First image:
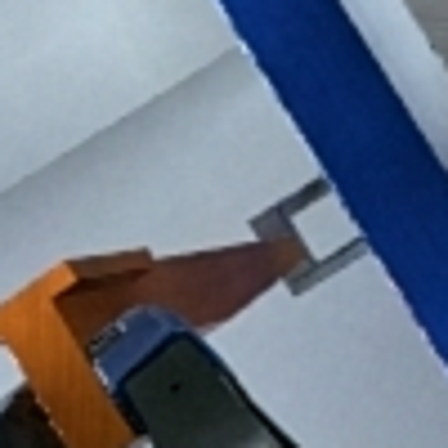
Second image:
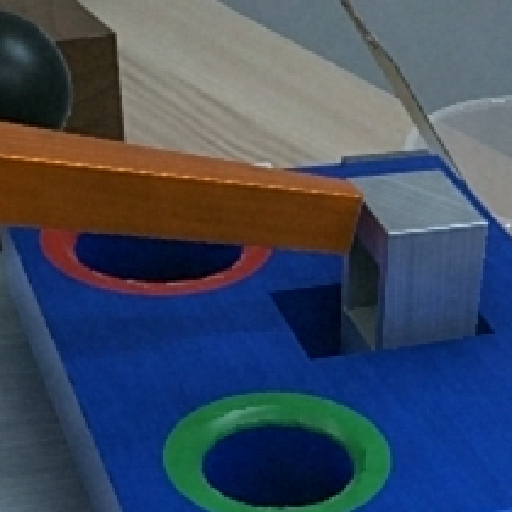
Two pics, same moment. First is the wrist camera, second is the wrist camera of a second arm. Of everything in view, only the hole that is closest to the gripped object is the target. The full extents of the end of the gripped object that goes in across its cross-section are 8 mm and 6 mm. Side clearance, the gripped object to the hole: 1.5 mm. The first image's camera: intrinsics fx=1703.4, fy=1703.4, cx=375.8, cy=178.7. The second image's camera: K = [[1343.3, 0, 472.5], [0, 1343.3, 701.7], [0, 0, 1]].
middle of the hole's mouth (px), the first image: [328, 223]
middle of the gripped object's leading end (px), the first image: [283, 258]
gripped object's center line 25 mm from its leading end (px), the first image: [238, 268]
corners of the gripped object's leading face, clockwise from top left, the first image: [257, 258], [294, 234], [309, 259], [273, 283]
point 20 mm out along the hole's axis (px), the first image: [327, 223]
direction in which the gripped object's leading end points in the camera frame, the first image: [0.24, -0.02, 0.97]
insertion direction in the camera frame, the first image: [-0.02, 0.03, 1.00]
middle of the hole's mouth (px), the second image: [364, 289]
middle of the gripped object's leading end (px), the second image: [351, 218]
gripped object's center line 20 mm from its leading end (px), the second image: [209, 203]
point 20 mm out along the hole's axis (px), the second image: [220, 307]
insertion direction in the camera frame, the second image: [0.91, -0.22, 0.34]
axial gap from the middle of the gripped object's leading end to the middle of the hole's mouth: 2 mm
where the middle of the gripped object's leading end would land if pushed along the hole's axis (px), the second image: [364, 216]
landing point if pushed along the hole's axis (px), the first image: [284, 258]

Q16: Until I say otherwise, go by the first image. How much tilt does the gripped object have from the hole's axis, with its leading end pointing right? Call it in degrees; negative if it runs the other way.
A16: 15

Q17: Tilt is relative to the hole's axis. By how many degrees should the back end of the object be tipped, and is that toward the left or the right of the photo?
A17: 15°, toward the right.

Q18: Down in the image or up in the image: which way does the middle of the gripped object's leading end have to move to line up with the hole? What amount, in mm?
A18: 6 mm up

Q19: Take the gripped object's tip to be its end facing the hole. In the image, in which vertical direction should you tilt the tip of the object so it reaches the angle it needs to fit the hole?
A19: Down

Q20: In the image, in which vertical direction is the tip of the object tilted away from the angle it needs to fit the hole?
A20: Up

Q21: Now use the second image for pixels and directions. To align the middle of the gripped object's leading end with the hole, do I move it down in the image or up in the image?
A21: down

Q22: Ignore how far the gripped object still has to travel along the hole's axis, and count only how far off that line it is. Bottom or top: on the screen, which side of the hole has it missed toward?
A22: top
